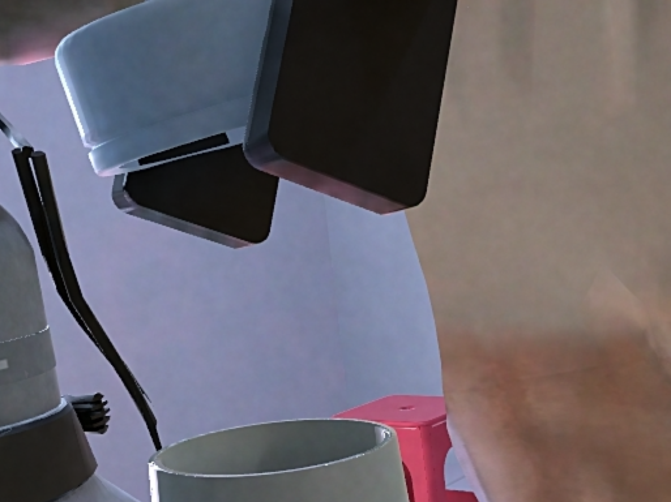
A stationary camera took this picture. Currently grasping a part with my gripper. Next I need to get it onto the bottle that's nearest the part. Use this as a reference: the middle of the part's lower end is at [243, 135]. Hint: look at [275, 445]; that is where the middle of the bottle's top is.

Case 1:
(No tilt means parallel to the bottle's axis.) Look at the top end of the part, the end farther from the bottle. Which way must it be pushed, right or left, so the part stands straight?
Right

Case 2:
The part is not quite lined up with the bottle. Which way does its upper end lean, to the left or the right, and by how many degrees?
To the left, 12°

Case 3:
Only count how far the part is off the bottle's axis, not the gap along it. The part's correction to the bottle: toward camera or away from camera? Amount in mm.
Toward camera, 13.2 mm.

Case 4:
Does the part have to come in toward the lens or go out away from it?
in

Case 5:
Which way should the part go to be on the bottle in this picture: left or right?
left
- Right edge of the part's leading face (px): [383, 95]
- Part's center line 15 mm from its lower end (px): [202, 18]
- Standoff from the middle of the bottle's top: 39.4 mm
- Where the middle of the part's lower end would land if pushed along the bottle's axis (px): [281, 424]
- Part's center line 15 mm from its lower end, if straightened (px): [227, 14]
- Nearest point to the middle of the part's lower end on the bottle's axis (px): [233, 132]
